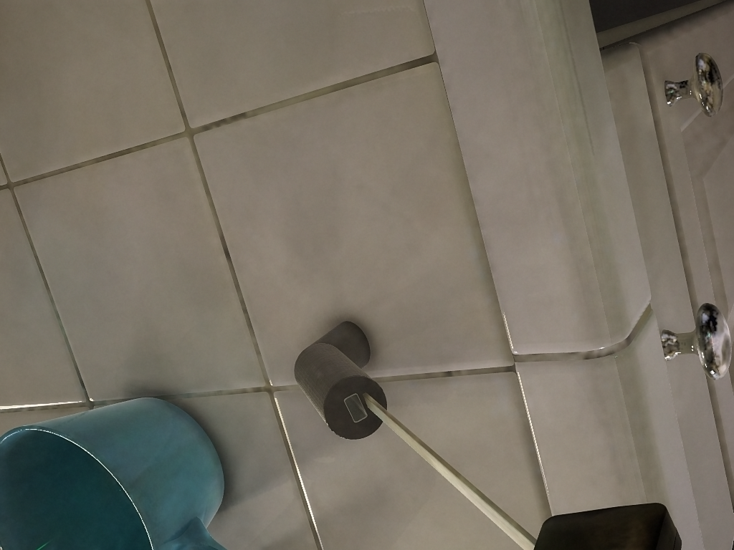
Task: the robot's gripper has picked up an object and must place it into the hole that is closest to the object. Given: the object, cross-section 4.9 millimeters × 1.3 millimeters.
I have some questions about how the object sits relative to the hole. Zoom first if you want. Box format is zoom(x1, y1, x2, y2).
zoom(310, 360, 410, 460)
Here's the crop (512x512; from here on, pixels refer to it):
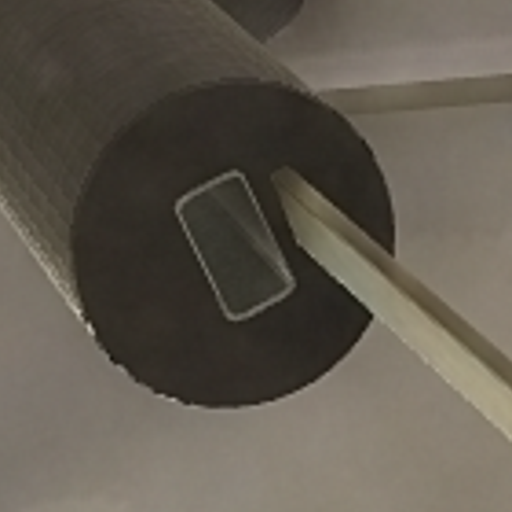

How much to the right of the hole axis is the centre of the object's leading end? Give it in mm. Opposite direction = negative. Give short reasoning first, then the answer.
Leading end at (293, 205), hole at (235, 246)
Gap along the axis ≈ 1.7 mm
Pushed straight in, it lands at (287, 199)
Its miss has a component of 52.2 px to the right
Scale that way ≈ 16.35 px/mm
Offset = 52.2 / 16.35 = 3.2 mm
=> 3.2

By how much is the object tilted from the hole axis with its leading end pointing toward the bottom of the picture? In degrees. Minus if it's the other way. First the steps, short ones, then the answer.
Leading end at (293, 205)
30 mm back along its center line: (455, 350)
If it were straight, that would be at (421, 334)
The difference has a component of 18.6 px toward the bottom of the picture
At about 18.61 px/mm, that's 18.6 / 18.61 = 1.0 mm
Its tail end leans asin(1.0 / 30) = 2° that way, so its leading end points toward the top of the picture
=> -2

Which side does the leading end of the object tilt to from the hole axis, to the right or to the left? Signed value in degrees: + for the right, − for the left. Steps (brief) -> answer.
Leading end at (293, 205)
30 mm back along its center line: (455, 350)
If it were straight, that would be at (421, 334)
The difference has a component of 34.4 px to the right
At about 18.26 px/mm, that's 34.4 / 18.26 = 1.9 mm
Its tail end leans asin(1.9 / 30) = 4° that way, so its leading end points to the left
=> -4

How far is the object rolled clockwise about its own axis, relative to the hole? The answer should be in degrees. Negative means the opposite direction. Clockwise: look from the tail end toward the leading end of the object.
3

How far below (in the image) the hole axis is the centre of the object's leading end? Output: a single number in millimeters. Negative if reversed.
-2.7

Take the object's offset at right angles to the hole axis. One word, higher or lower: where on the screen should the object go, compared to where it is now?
lower
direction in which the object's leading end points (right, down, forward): [-0.29, -0.12, 0.95]
